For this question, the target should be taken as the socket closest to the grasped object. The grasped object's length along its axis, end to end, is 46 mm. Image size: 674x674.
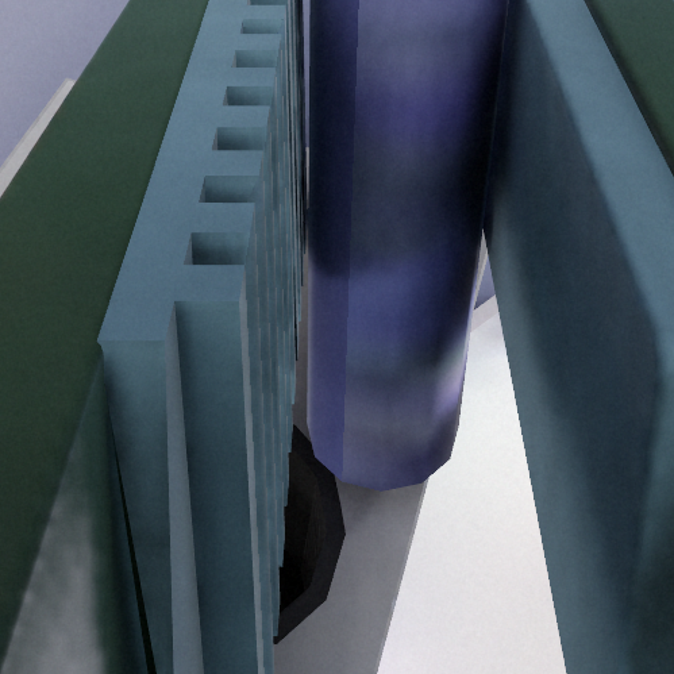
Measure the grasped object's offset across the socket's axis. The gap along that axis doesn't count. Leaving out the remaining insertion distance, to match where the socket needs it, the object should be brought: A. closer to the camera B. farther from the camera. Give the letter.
A

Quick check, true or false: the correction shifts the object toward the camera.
True
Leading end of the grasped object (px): (382, 432)

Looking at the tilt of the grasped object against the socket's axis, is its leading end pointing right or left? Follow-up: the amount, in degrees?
Right, 6 degrees

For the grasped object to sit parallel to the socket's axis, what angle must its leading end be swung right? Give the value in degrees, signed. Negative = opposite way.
-6
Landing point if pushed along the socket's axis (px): (367, 497)
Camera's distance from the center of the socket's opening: 10.5 cm

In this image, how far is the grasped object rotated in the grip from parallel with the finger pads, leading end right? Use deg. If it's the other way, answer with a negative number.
-1
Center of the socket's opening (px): (227, 521)

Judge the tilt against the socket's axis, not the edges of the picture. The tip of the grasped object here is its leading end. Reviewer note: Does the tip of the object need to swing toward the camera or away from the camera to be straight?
The tip needs to swing 8° away from the camera.
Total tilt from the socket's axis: 10 degrees
